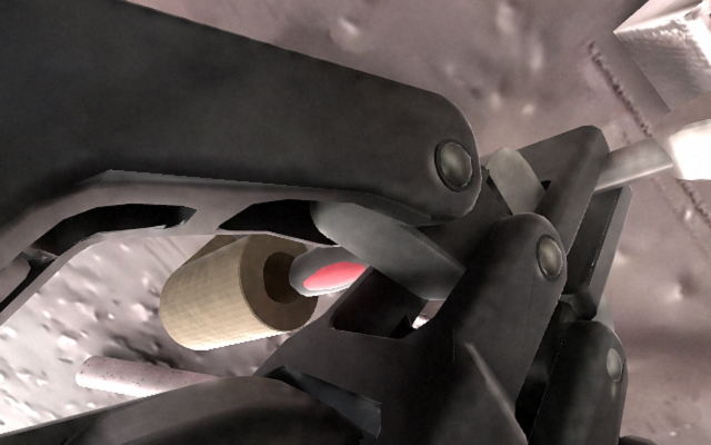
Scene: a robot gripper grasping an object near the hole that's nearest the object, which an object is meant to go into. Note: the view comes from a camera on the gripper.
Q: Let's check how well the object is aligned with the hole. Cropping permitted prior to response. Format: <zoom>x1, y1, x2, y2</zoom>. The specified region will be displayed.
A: <zoom>220, 170, 380, 330</zoom>
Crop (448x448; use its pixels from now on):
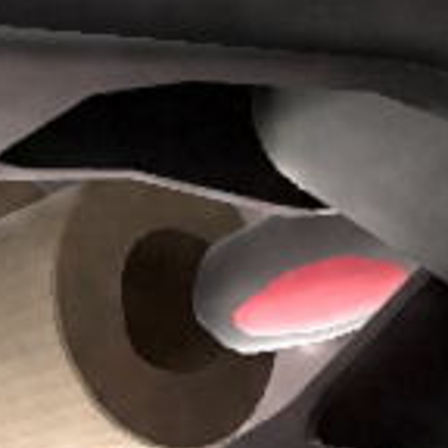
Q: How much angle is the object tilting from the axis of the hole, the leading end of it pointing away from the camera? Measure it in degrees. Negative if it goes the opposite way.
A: 12
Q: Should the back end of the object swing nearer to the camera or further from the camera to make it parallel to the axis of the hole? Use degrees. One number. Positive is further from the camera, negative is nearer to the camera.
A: 12
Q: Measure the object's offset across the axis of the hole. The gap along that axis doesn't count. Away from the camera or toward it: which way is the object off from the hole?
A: away
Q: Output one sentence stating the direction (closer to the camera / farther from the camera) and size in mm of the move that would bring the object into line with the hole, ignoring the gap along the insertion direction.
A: Move it 3.2 mm closer to the camera.
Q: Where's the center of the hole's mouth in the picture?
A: (179, 299)
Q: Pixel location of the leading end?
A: (219, 302)
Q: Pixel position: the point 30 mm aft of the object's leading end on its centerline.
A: (349, 257)
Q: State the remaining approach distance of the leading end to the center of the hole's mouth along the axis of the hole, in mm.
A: 4.6 mm
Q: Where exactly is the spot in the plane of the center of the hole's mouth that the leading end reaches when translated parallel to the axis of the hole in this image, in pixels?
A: (198, 309)
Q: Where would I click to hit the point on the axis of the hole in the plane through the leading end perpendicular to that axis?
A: (200, 292)
